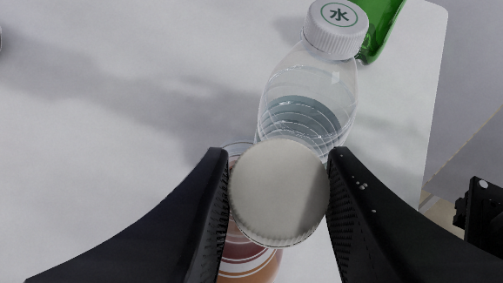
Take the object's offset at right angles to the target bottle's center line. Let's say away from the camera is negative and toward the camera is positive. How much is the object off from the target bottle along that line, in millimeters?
+14 mm
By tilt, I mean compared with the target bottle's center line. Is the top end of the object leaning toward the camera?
Yes
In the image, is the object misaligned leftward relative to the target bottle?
No
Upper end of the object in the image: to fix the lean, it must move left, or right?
right
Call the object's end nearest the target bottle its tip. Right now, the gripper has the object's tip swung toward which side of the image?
Right
